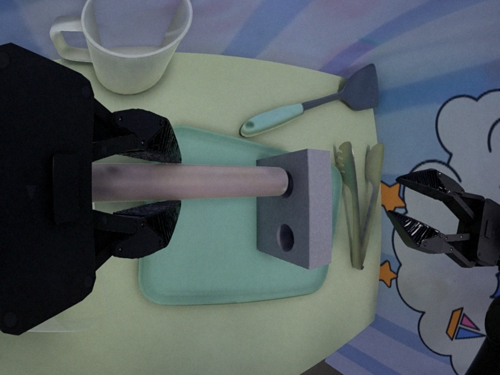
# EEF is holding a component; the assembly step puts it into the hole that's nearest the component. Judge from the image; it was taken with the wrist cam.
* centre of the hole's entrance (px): x=283, y=184
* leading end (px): x=279, y=181
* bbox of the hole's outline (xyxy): [275, 169, 293, 198]
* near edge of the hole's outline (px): x=293, y=184
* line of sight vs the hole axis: 53°
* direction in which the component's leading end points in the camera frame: [0.84, -0.02, 0.54]
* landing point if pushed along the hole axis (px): x=289, y=181
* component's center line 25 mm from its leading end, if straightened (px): x=259, y=181
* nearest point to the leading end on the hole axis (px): x=273, y=184
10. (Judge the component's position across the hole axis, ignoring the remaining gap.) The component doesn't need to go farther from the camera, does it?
Yes, it does.
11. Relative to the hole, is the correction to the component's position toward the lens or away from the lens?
Away from the lens
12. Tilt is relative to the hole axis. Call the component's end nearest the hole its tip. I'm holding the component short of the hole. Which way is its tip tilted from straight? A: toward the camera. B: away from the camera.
B
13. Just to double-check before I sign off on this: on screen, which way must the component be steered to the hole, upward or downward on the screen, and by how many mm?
Downward, 3.1 mm
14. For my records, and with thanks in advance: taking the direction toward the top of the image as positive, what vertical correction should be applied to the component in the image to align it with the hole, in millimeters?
-3.1 mm
